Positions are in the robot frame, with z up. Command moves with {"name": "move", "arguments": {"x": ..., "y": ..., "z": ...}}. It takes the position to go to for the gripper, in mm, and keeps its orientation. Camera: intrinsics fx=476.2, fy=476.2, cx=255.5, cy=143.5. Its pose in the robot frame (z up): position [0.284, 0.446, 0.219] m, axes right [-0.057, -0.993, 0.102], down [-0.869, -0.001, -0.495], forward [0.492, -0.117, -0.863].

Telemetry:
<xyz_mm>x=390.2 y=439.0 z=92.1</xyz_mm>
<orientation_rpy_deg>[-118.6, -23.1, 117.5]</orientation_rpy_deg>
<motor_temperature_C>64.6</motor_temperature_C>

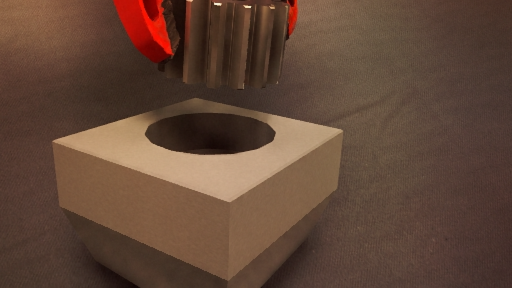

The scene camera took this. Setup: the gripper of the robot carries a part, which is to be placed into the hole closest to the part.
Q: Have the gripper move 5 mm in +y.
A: {"name": "move", "arguments": {"x": 390.2, "y": 444.0, "z": 92.1}}
